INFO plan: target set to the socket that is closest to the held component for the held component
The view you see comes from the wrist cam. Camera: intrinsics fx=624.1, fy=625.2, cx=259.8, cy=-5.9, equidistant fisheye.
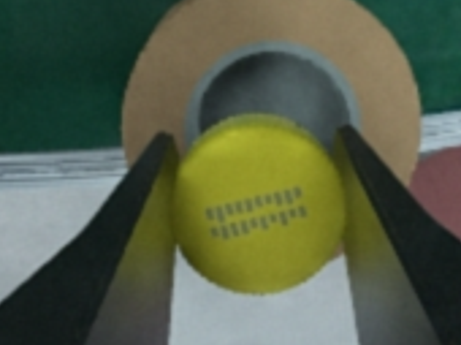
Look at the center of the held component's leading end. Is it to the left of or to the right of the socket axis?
Left
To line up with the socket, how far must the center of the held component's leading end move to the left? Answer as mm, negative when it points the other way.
-3.7
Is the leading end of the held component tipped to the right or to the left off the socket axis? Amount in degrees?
1 degree right
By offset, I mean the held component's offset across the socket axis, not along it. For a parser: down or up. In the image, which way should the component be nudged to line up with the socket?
up
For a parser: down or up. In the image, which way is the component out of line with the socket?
down
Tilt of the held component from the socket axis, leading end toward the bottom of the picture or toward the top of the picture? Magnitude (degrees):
0 degrees
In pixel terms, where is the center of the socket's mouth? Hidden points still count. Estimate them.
(273, 129)
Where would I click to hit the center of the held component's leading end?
(257, 191)
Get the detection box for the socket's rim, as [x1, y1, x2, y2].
[194, 51, 350, 205]
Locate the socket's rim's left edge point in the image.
(194, 129)
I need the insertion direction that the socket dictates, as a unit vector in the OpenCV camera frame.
[-0.02, 0.10, 0.99]
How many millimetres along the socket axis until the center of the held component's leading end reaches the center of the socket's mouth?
Unclear from nearly end-on: roughly 4 to 18 mm. A side view would settle it.
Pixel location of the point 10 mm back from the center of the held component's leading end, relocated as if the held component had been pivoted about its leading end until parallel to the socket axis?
(258, 202)
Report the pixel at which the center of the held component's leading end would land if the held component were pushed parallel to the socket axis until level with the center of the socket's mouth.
(256, 180)
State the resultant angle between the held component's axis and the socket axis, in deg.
1
